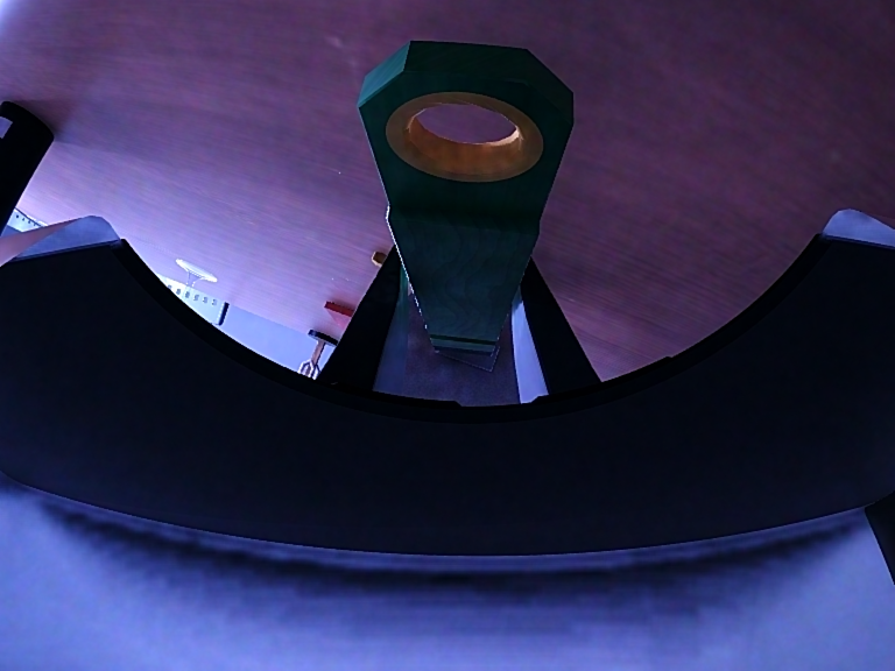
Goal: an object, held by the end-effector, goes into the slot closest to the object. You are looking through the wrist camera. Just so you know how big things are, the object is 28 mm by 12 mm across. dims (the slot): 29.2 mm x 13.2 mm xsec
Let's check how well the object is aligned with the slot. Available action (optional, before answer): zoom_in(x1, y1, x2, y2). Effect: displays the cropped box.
zoom_in(390, 210, 580, 400)
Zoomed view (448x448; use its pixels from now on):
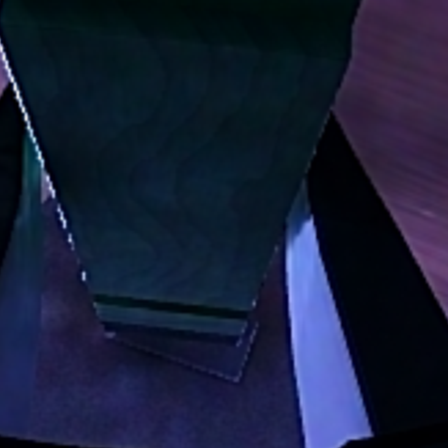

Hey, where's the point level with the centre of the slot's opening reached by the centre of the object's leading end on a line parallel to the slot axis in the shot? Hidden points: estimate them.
x=173, y=311

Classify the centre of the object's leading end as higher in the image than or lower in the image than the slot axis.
Higher

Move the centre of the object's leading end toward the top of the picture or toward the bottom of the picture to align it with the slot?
Down

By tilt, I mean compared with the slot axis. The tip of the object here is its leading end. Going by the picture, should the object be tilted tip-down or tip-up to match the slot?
tip-down

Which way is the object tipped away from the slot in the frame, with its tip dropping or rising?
rising

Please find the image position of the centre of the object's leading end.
x=173, y=310

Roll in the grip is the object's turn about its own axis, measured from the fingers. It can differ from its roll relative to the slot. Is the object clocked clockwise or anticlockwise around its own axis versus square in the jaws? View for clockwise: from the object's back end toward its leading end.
Clockwise

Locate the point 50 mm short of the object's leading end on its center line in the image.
x=174, y=254

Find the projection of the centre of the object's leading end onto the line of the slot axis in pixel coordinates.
x=181, y=328

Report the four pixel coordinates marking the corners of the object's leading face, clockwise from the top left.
x=110, y=274, x=244, y=289, x=238, y=346, x=102, y=331

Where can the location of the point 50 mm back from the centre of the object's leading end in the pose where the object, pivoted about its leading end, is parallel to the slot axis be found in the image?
x=176, y=240

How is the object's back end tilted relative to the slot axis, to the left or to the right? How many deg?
Left, 0.4 deg

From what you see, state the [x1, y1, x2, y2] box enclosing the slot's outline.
[104, 277, 258, 382]

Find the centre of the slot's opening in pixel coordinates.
x=181, y=329

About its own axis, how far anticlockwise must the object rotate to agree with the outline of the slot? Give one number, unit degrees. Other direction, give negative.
-13.0

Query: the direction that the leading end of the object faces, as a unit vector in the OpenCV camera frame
[0.03, 0.19, 0.98]
